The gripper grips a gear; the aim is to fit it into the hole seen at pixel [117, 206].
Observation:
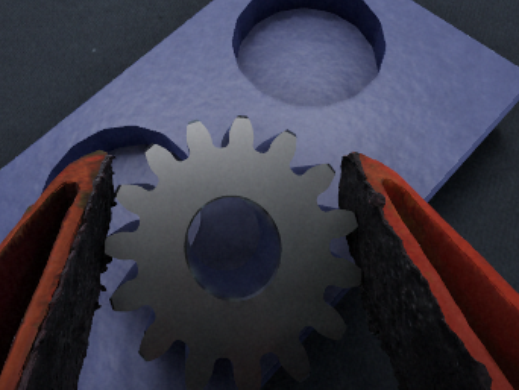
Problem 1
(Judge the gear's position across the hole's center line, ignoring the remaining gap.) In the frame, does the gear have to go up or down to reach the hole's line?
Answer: It has to go up in the frame.
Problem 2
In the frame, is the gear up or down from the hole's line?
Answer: It's down from the line in the frame.
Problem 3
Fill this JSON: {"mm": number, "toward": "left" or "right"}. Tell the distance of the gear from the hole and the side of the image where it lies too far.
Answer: {"mm": 28.6, "toward": "right"}
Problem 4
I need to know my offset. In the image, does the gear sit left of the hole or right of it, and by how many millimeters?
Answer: Right of it, 28.6 mm
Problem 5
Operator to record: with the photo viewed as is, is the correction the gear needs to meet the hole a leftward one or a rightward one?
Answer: Leftward
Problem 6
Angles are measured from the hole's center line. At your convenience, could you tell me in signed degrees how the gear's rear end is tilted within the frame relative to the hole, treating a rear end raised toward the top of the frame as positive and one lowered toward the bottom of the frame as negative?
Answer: -17°
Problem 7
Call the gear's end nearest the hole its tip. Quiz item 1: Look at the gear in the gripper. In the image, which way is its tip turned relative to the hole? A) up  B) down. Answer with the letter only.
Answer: A
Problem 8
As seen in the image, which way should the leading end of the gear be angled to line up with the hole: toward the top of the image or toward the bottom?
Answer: bottom
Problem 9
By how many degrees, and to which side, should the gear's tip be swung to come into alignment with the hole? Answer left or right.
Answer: 8 degrees, right
